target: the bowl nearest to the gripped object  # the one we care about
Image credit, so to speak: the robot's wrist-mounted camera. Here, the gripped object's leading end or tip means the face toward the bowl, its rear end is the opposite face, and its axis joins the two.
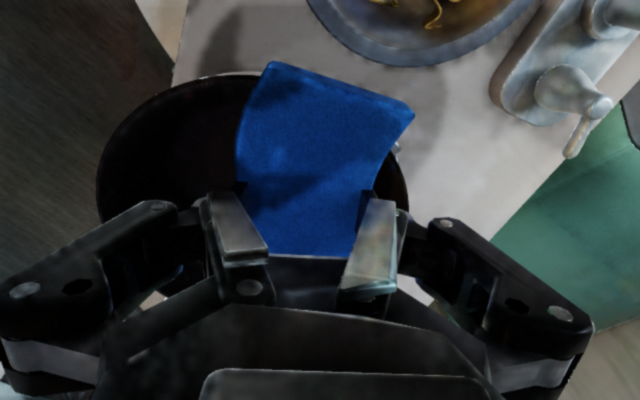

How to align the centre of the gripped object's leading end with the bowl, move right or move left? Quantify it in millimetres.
23.3 mm left
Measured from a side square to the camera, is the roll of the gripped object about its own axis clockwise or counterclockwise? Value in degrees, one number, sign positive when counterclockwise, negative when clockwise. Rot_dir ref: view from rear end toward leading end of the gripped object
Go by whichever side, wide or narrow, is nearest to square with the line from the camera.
-11
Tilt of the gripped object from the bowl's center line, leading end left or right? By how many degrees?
1 degree right
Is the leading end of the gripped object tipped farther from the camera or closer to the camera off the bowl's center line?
Farther
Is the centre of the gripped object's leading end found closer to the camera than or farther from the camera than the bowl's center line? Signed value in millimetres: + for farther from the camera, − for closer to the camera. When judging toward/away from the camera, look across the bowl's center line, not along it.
-34.3
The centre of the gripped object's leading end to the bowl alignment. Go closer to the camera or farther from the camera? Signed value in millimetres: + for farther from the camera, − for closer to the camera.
34.3
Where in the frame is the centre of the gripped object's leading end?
(305, 189)
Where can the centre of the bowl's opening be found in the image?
(257, 229)
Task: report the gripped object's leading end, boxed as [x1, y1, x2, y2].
[226, 56, 409, 281]
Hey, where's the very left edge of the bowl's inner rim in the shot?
(101, 215)
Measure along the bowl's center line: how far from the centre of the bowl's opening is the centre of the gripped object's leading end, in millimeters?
6.3 mm
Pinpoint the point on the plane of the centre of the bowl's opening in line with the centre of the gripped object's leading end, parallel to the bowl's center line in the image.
(305, 182)
